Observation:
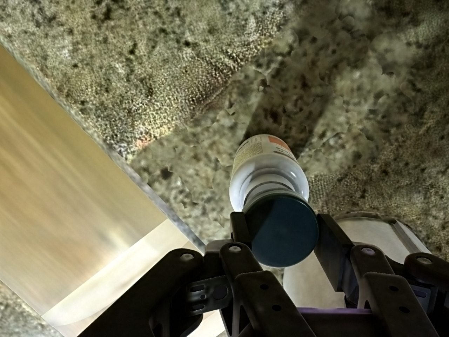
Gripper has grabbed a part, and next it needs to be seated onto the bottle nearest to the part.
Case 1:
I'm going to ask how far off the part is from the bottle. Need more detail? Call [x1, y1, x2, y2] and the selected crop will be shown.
[200, 150, 340, 290]
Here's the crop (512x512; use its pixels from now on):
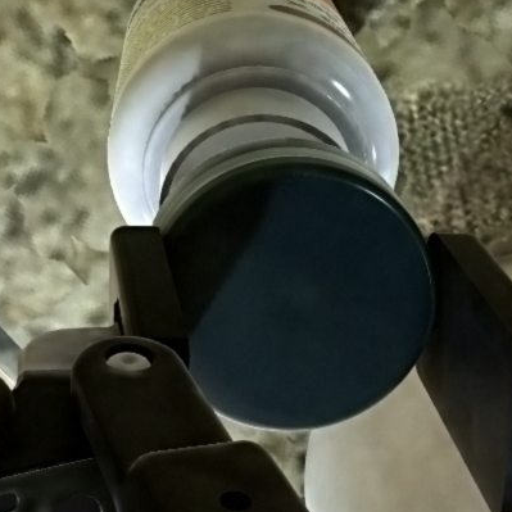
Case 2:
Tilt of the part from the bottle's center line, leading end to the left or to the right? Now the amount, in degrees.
4° left
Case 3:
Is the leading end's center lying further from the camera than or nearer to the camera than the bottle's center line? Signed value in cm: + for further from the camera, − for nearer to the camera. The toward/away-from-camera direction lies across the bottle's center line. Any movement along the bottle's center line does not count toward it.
0.53
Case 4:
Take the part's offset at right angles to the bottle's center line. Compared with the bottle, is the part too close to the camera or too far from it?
Too far
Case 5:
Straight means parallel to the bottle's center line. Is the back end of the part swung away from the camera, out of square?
No
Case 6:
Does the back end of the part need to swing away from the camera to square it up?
Yes
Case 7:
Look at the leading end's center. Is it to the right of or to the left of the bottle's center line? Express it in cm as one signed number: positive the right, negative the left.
0.11
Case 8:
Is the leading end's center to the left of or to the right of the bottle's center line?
right
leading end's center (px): x=279, y=266
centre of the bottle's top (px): x=261, y=211
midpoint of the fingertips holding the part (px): x=282, y=289
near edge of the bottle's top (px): x=243, y=115
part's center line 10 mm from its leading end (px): x=289, y=294
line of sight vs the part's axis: 24°
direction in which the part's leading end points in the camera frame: [0.01, -0.23, 0.97]
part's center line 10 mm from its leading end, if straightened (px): x=285, y=297
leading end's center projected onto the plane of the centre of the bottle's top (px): x=274, y=241
